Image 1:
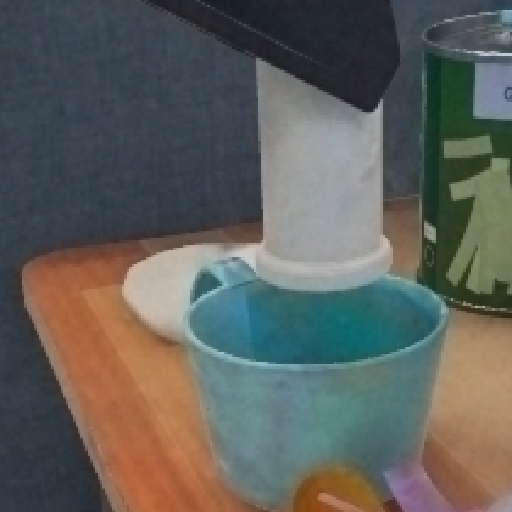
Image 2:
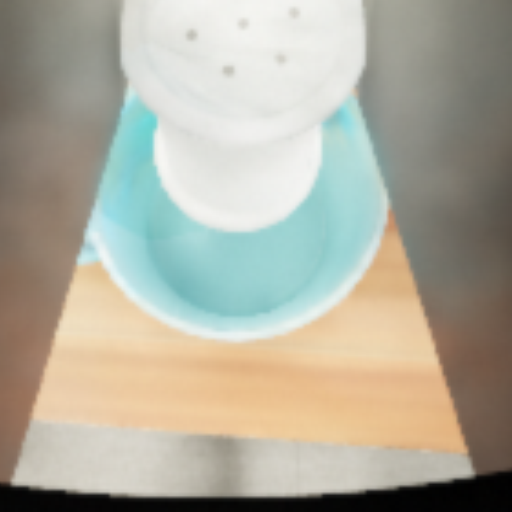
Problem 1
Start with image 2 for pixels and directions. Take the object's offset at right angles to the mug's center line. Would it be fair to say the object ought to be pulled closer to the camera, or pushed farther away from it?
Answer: pulled
